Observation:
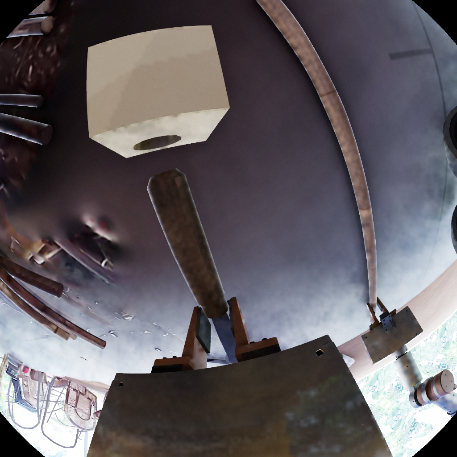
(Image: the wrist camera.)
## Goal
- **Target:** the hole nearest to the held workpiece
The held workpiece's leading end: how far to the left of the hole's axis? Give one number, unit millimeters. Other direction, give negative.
-0.5
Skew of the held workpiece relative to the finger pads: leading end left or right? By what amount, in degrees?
0 degrees
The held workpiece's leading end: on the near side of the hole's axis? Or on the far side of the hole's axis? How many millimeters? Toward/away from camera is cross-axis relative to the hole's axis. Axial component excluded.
Hard to tell from this view: somewhere between 10.0 mm to the far side and 23.0 mm to the far side. I'd look again from closer, or from another side.
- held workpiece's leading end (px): x=163, y=173
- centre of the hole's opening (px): x=157, y=143
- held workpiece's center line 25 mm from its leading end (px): x=174, y=206
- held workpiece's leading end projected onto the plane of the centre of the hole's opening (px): x=158, y=146
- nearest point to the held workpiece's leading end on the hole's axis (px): x=162, y=171
